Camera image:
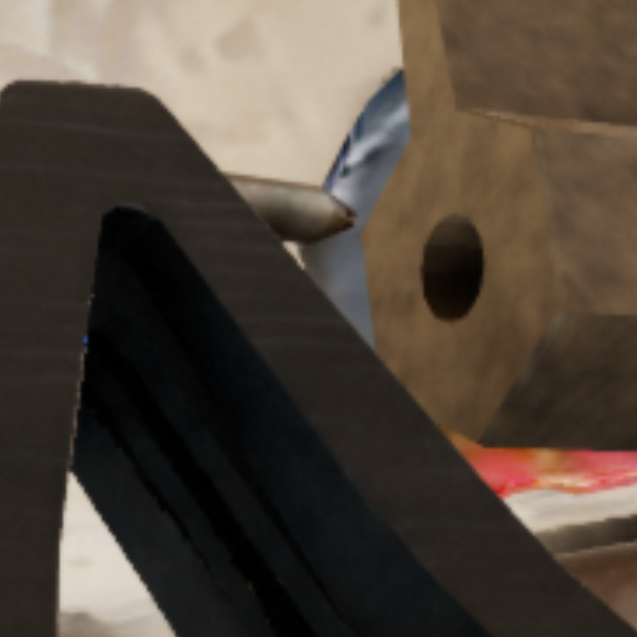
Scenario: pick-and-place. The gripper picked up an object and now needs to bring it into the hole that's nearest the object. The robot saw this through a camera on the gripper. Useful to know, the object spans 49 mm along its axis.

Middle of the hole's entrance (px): (451, 268)
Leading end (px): (351, 219)
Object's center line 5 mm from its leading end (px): (285, 211)
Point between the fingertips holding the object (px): (42, 163)
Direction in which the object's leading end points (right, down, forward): [0.91, 0.12, 0.40]
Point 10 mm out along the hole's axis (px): (325, 259)
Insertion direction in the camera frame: [0.91, 0.08, 0.41]
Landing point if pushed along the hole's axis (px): (469, 228)
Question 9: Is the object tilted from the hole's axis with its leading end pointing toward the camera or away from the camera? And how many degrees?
0 degrees
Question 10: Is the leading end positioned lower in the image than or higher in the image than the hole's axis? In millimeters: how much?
3 mm higher
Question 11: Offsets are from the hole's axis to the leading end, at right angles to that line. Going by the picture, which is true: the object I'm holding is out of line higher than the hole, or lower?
higher
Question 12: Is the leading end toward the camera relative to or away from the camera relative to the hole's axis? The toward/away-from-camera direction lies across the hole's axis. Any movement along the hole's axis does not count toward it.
Toward
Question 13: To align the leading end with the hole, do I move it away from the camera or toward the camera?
Away
